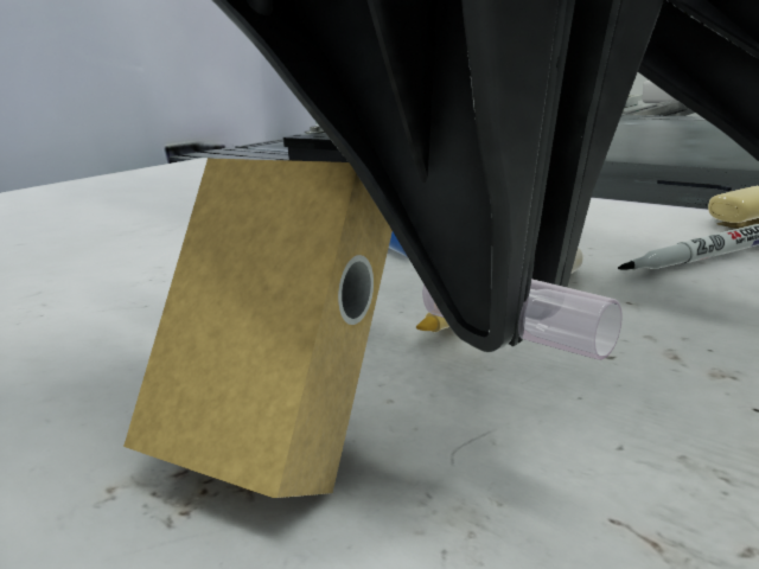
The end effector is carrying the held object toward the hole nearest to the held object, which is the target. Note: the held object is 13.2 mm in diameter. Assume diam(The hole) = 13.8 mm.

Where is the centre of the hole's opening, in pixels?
[356, 290]

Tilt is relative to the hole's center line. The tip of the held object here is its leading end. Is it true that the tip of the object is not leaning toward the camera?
Yes

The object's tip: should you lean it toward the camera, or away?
toward

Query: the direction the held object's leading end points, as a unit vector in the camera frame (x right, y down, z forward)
[-0.70, -0.20, 0.68]

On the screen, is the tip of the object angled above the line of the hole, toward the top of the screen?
Yes

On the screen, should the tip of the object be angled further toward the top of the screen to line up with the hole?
No

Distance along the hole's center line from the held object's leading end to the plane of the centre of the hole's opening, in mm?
19.7 mm

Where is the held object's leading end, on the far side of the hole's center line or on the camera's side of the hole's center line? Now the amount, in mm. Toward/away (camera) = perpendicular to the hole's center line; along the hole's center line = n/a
far side, 3.6 mm

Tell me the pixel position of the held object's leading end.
[440, 287]

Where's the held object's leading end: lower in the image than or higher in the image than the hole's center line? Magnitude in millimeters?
higher, 3.3 mm

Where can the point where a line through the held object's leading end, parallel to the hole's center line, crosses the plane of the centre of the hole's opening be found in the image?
[365, 277]
